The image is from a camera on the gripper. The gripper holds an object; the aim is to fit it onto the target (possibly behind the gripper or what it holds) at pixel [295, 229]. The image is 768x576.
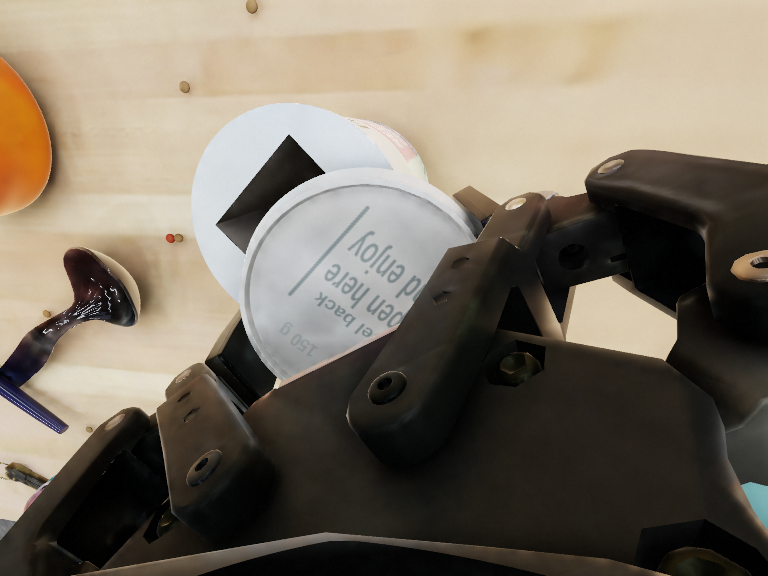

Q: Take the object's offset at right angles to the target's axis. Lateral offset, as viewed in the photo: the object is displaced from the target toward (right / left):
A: Right
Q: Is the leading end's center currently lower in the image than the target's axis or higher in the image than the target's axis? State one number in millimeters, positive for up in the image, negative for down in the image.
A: -19.3
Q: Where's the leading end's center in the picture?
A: (367, 296)
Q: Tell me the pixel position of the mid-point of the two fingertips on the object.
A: (364, 261)
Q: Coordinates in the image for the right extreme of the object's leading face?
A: (490, 295)
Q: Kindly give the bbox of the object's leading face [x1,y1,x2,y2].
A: [243, 167, 490, 398]
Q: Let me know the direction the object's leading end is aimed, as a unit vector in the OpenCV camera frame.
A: [-0.02, -0.36, 0.93]
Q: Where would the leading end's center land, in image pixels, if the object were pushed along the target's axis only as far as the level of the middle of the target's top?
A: (372, 288)
